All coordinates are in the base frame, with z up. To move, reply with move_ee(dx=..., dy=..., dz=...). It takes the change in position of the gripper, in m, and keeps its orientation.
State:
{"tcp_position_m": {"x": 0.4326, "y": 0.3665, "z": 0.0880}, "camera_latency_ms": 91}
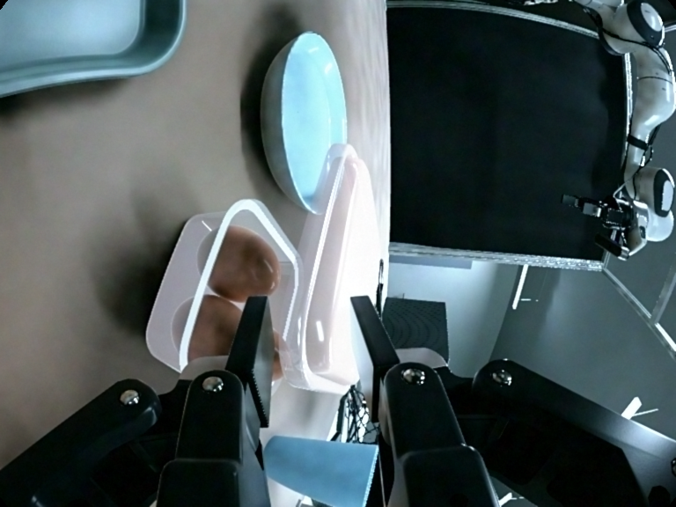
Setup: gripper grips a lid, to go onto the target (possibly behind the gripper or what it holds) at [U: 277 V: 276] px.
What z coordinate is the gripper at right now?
0.0880
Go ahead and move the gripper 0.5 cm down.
move_ee(dx=0.0000, dy=0.0000, dz=-0.0050)
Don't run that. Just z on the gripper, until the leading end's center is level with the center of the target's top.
move_ee(dx=0.0000, dy=0.0000, dz=-0.0334)
